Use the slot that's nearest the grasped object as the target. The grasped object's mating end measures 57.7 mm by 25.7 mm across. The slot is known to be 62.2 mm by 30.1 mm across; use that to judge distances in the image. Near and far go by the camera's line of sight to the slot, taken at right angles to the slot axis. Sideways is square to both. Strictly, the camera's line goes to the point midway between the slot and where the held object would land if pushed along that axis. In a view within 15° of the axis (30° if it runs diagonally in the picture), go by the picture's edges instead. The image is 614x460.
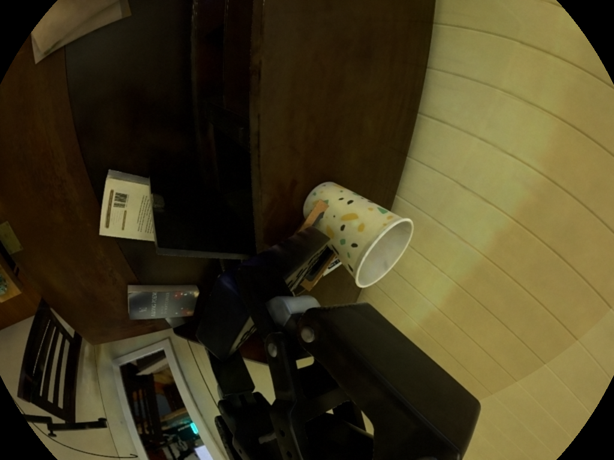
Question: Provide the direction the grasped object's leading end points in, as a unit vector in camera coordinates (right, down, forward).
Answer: [0.33, -0.19, 0.92]
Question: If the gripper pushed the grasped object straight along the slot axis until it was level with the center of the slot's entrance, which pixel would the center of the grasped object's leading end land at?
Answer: (313, 249)
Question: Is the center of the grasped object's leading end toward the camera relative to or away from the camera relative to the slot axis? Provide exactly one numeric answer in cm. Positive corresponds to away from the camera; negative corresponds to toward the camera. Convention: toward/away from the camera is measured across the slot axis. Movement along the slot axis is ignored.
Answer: 0.5
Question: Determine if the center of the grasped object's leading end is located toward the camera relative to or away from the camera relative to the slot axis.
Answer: away
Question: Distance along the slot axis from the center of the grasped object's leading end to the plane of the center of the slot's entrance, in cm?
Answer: Unclear at this size: probably 0.4 to 3.1 cm. A closer look would settle it.
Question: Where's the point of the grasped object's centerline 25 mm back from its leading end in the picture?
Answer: (299, 260)
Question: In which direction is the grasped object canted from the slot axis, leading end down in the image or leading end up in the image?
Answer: up
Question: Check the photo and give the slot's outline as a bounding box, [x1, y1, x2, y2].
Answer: [291, 216, 344, 276]
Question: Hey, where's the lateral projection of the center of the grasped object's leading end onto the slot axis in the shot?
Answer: (311, 250)
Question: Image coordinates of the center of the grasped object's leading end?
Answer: (308, 253)
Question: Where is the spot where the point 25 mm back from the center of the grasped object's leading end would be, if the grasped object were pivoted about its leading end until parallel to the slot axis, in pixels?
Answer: (300, 257)
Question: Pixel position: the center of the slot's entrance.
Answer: (316, 247)
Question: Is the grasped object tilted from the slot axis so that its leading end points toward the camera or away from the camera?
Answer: toward
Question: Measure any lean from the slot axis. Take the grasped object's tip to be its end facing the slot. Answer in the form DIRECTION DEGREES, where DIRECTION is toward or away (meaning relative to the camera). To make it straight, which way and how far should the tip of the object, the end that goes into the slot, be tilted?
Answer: away 5
